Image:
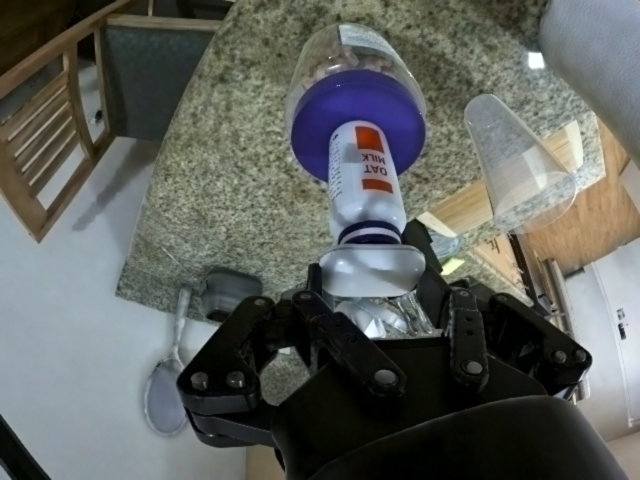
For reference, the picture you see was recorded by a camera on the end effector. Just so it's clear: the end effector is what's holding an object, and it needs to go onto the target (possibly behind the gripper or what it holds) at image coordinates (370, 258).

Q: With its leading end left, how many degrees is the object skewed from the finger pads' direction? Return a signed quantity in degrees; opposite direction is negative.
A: -1

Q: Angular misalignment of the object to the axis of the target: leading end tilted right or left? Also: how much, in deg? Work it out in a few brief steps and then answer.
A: Leading end at (370, 258)
10 mm back along its center line: (371, 273)
If it were straight, that would be at (371, 273)
The difference has a component of 0.3 px left
At about 1.75 px/mm, that's 0.3 / 1.75 = 0.2 mm
Its tail end leans asin(0.2 / 10) = 1° that way, so its leading end points right
Final answer: 1° right

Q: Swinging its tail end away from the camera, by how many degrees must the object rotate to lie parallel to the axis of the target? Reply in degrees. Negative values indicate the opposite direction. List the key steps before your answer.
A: If it were straight, the object would be seen about 61° from end-on
It's seen about 60° from end-on
Its tail end leans 61 - 60 = 1° closer to the camera, so its leading end points farther from the camera
Final answer: 1

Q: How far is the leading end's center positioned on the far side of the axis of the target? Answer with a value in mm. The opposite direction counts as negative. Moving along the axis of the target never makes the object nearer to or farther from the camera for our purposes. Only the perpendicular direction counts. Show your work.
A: Leading end at (370, 258), target at (370, 258)
Gap along the axis ≈ 1.3 mm
Pushed straight on, it lands at (369, 256)
Its miss has a component of 2.0 px closer to the camera
Scale that way ≈ 0.82 px/mm
Offset = 2.0 / 0.82 = 2.4 mm
Final answer: -2.4
